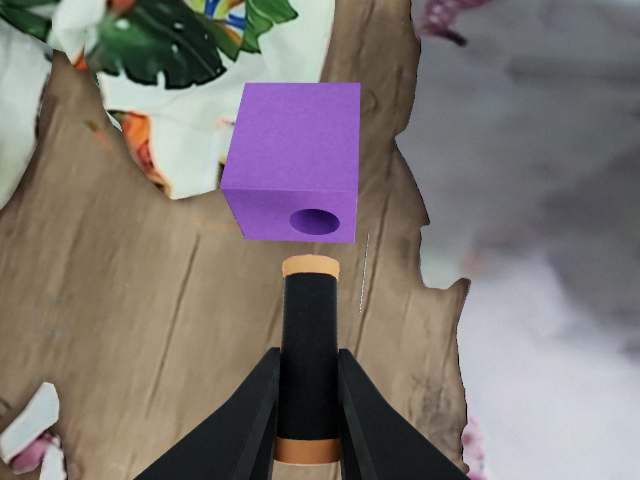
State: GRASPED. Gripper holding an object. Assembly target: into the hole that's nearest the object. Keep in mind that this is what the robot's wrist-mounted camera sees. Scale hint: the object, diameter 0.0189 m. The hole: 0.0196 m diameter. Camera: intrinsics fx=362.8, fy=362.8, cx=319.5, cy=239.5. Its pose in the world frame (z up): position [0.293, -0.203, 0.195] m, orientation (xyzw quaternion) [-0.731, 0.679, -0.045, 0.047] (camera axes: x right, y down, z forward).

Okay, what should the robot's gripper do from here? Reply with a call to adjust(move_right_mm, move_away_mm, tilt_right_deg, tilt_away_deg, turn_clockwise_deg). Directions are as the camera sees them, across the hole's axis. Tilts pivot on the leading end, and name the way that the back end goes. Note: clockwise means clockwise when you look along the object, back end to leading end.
adjust(0.0, 9.8, -4, -6, 0)
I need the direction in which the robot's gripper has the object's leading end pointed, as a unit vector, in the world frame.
[0.97, 0.06, -0.25]
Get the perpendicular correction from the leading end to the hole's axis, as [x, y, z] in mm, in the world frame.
[-3.4, 0.3, -9.2]
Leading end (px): (311, 263)
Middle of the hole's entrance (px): (314, 222)
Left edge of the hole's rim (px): (289, 220)
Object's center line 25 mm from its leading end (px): (309, 340)
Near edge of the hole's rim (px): (315, 208)
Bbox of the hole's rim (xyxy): [289, 208, 339, 234]
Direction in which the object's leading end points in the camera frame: [0.01, -0.93, 0.38]
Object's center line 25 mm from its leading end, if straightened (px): (304, 338)
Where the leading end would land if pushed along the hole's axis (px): (315, 209)
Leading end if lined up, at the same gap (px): (309, 274)
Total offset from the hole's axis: 9.8 mm
